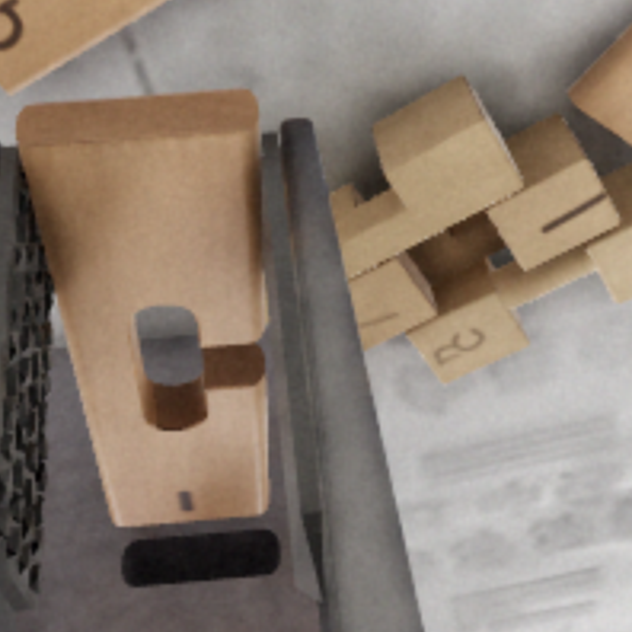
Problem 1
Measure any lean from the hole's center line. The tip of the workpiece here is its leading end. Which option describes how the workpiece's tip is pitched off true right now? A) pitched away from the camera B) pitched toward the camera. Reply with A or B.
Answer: A
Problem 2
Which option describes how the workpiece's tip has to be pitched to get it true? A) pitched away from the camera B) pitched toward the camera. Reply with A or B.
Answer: B
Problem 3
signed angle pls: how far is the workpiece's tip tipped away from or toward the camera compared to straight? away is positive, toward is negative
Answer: +10°
